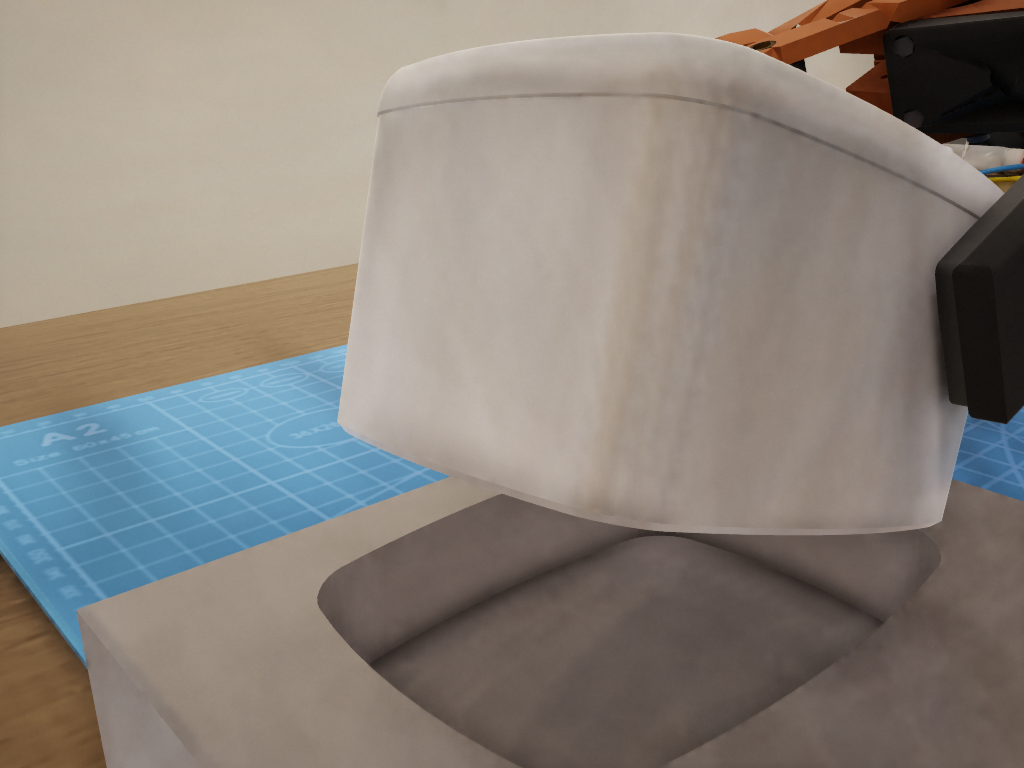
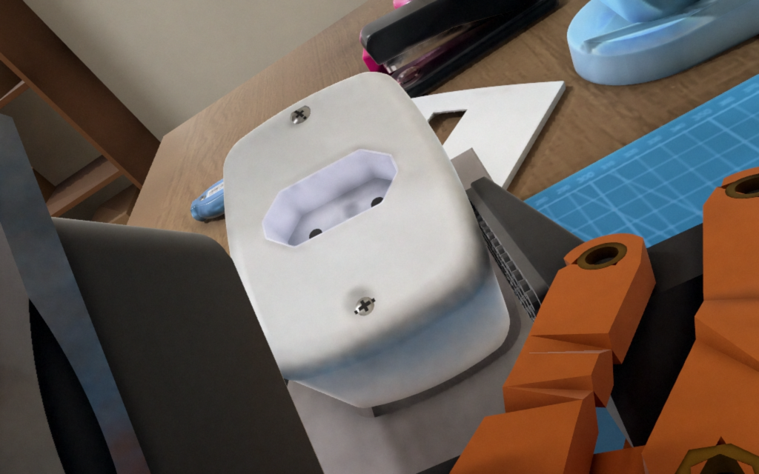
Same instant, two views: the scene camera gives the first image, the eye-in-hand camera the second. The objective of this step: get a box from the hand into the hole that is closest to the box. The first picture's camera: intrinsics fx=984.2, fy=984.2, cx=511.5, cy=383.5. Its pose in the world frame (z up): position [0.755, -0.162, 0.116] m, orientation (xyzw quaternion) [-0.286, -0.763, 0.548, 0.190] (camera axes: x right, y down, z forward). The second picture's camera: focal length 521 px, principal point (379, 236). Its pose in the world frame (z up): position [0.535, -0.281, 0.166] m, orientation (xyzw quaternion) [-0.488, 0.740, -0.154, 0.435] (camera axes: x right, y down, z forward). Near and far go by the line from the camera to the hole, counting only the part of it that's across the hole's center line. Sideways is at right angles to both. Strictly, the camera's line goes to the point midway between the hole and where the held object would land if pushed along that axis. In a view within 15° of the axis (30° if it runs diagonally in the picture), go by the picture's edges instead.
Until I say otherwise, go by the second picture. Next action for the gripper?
Tilt the box's top 19° farther from the camera, pivoting on its lower end. Move the box 1 mm right and 1 mm farther from the camera. Then push it straight in.
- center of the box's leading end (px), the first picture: (648, 476)
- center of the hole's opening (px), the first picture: (636, 566)
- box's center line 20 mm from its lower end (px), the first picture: (675, 333)
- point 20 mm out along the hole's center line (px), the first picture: (639, 434)
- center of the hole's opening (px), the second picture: (410, 294)
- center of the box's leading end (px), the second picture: (391, 273)
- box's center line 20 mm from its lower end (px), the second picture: (368, 245)
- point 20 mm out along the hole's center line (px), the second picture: (382, 257)
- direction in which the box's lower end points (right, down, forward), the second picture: [0.35, 0.46, 0.81]
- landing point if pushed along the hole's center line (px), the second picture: (410, 297)
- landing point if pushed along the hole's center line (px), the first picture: (646, 564)
